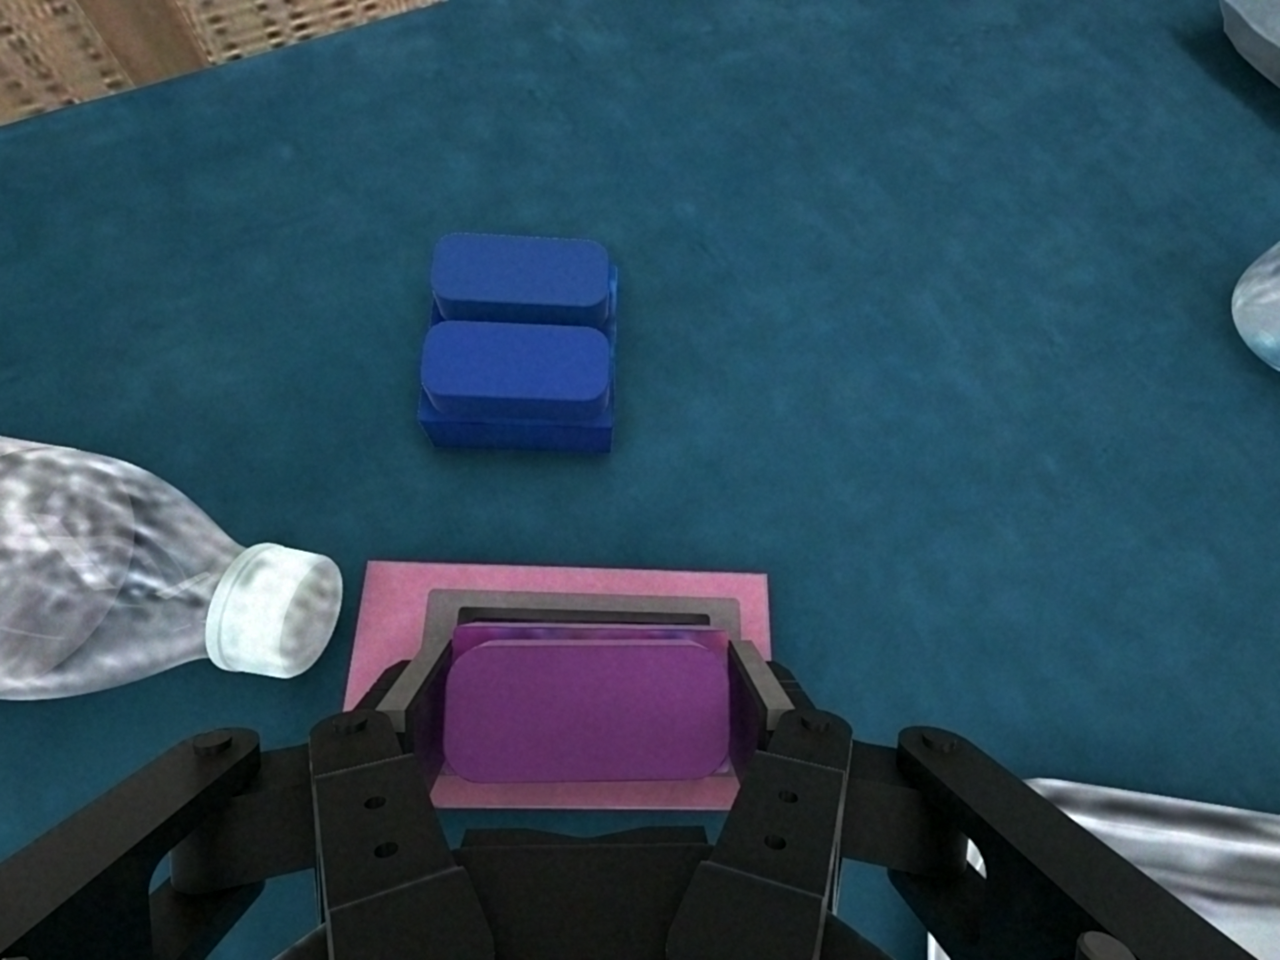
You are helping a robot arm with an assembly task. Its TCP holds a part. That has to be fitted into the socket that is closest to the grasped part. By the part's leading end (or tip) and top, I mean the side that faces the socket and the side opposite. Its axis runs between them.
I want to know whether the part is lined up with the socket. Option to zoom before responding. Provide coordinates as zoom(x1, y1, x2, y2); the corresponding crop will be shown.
zoom(300, 400, 840, 940)
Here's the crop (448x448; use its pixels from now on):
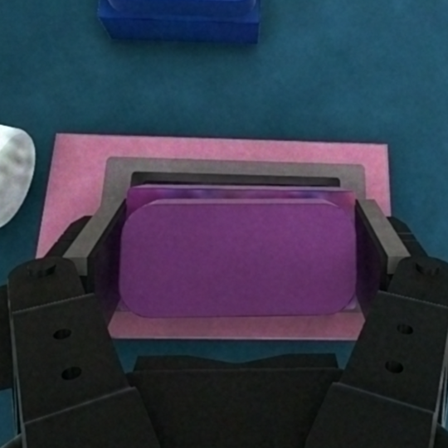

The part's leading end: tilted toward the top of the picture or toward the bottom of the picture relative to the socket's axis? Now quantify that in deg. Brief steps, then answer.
Leading end at [242, 237]
30 mm back along its center line: [242, 254]
If it were straight, that would be at [243, 234]
The difference has a component of 20.9 px toward the bottom of the picture
At about 4.25 px/mm, that's 20.9 / 4.25 = 4.9 mm
Its top leans asin(4.9 / 30) = 9° that way, so its leading end points toward the top of the picture
=> 9° up

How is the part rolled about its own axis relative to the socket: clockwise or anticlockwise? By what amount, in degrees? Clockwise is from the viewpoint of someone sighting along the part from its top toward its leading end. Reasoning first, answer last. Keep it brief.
Across its leading end, its midline runs from [139, 236] to [342, 238]
Matched to the socket, that would run from [139, 235] to [342, 239]
So it's rolled about 1° anticlockwise
=> 1° anticlockwise

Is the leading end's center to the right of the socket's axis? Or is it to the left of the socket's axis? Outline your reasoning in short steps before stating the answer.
Leading end at [242, 237], socket at [234, 233]
Gap along the axis ≈ 5.3 mm
Pushed straight in, it lands at [242, 238]
Its miss has a component of 8.2 px to the right
Scale that way ≈ 3.2 px/mm
Offset = 8.2 / 3.2 = 2.6 mm
=> Right

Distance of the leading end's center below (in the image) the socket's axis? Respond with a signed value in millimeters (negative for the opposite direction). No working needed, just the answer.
1.5

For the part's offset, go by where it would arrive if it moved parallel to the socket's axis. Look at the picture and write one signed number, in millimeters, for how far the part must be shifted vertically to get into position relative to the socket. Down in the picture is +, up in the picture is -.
-1.5 mm
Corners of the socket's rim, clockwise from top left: [131, 171], [340, 177], [342, 297], [117, 294]
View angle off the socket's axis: 2°
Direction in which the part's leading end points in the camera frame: [-0.07, 0.18, 0.98]
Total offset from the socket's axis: 2.9 mm
